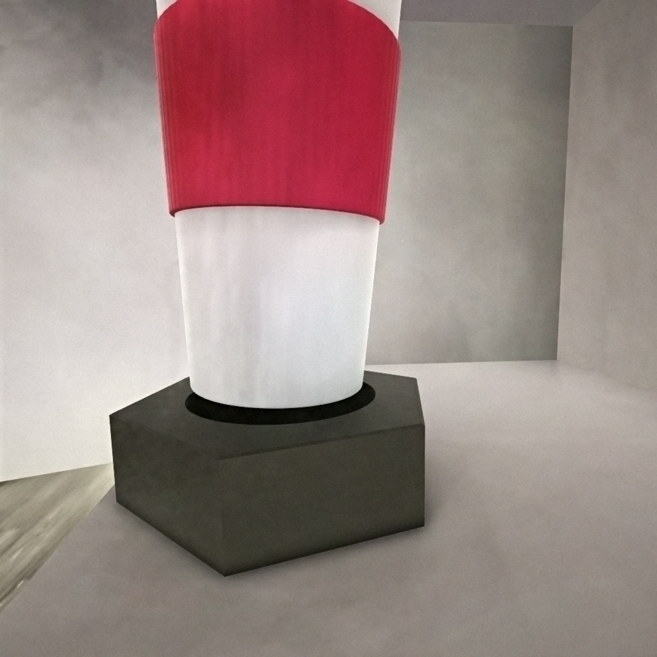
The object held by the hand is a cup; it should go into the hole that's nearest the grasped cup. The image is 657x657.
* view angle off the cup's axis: 75 deg
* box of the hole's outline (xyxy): [184, 372, 375, 424]
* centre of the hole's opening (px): (282, 393)
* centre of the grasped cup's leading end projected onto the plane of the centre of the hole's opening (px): (278, 389)
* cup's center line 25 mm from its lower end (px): (279, 320)

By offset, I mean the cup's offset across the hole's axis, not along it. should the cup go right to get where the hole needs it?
yes

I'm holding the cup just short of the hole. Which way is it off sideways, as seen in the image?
Left.

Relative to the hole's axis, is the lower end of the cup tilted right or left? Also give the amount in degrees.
2 deg left

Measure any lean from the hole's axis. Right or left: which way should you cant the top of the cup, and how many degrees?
Left, 2 degrees
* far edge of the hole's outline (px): (281, 372)
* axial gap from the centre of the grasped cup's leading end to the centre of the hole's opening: 3 mm
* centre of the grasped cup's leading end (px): (278, 382)

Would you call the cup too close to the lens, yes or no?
No
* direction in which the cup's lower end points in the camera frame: [-0.02, 0.99, 0.13]

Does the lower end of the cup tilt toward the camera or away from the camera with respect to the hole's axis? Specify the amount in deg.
1 deg away

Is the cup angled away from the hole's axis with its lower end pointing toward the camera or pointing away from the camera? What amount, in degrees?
1 deg away
